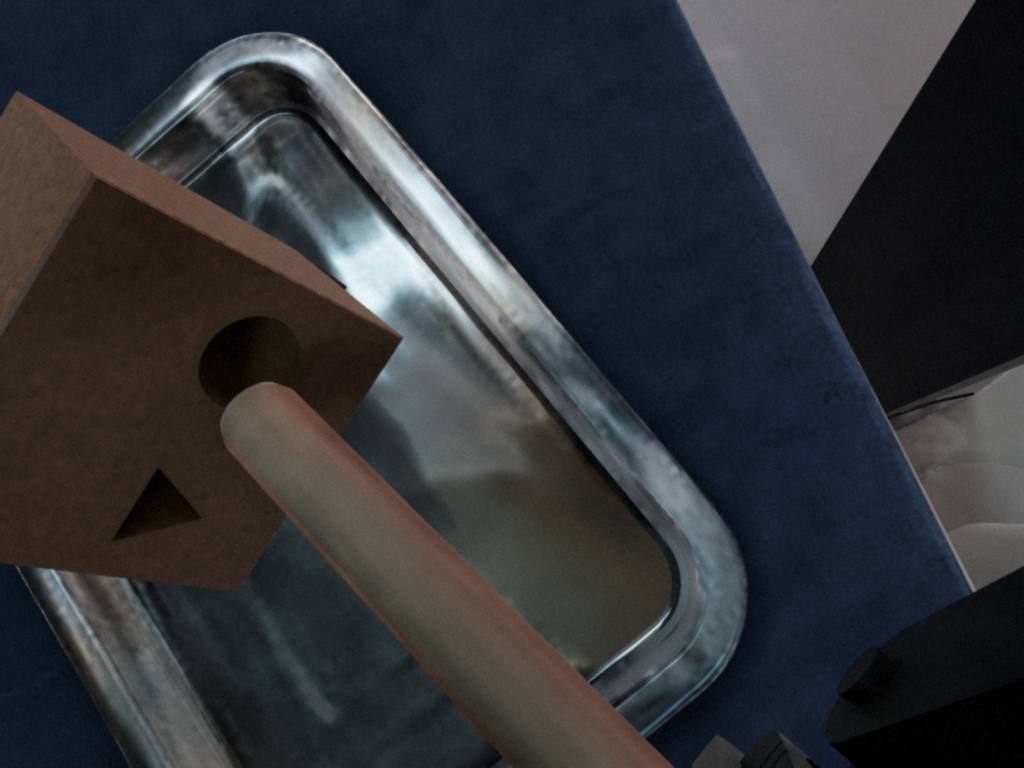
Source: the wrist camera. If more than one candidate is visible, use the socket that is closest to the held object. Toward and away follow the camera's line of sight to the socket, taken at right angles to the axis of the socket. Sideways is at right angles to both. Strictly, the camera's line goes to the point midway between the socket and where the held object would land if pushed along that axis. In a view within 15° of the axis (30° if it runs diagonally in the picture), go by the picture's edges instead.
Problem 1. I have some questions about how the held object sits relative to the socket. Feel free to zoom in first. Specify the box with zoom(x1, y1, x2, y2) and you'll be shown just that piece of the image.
zoom(10, 220, 400, 610)
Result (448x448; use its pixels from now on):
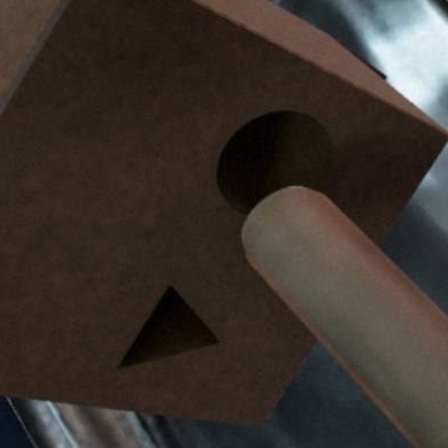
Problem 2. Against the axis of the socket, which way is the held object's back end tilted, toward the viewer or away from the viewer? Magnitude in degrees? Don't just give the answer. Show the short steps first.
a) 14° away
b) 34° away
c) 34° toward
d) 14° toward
If it were straight, the held object would be seen about 38° from end-on
It's seen about 52° from end-on
Its back end leans 52 - 38 = 14° away from the viewer, so its leading end points toward the viewer
Answer: a
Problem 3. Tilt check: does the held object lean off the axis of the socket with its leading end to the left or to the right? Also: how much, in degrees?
3° left
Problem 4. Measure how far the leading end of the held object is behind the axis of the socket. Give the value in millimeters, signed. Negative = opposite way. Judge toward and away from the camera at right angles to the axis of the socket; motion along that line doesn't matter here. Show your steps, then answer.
Leading end at (272, 212), socket at (277, 165)
Gap along the axis ≈ 17.4 mm
Pushed straight in, it lands at (232, 164)
Its miss has a component of 27.8 px toward the viewer
Scale that way ≈ 4.75 px/mm
Offset = 27.8 / 4.75 = 5.9 mm
Answer: -5.9
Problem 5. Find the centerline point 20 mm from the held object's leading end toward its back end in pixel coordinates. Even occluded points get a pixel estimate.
(345, 289)
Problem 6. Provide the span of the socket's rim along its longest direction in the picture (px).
123
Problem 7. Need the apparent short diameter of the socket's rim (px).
99
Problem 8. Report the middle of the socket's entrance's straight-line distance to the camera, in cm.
17.0 cm
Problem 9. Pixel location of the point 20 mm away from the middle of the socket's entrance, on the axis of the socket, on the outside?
(325, 219)
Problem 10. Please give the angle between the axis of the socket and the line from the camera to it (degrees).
36
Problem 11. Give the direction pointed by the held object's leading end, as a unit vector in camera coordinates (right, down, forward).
[-0.70, -0.57, 0.43]
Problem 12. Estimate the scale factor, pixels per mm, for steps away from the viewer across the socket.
4.6
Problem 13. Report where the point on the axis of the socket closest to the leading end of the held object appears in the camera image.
(319, 211)
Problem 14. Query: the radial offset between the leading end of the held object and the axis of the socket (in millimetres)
8.1
